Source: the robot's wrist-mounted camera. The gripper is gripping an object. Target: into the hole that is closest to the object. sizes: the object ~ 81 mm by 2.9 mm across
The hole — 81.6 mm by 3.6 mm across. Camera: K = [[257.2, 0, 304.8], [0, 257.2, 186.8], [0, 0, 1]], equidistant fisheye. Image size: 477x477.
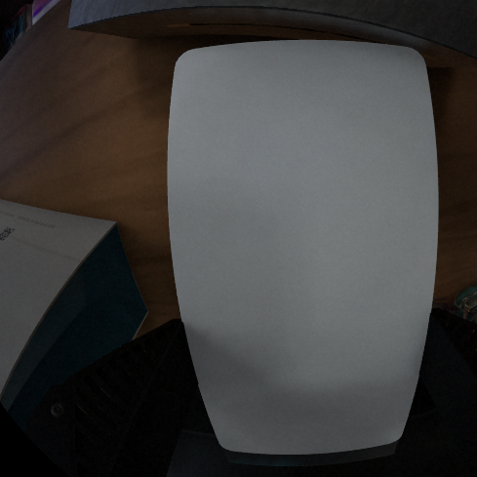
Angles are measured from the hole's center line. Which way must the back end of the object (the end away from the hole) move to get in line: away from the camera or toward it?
Away from the camera

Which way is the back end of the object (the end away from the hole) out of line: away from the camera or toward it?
Toward it

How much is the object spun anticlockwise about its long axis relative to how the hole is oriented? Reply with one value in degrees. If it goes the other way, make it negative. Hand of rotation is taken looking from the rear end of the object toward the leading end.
+2

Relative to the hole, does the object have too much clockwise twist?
No.

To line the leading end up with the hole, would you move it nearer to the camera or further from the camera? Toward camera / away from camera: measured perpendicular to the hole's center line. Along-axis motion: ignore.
further

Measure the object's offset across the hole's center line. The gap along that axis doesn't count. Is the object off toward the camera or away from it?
toward

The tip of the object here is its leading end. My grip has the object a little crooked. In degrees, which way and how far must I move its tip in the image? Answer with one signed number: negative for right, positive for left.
-7°

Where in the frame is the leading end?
(301, 41)

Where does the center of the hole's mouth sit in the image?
(304, 29)

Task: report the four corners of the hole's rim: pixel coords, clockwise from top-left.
(187, 23), (417, 52), (413, 53), (191, 25)

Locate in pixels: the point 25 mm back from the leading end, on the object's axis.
(303, 116)

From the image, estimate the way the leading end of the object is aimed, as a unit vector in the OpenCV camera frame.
[-0.03, -1.00, 0.00]

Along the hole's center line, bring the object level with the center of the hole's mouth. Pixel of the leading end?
(303, 24)

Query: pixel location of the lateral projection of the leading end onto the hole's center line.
(301, 45)
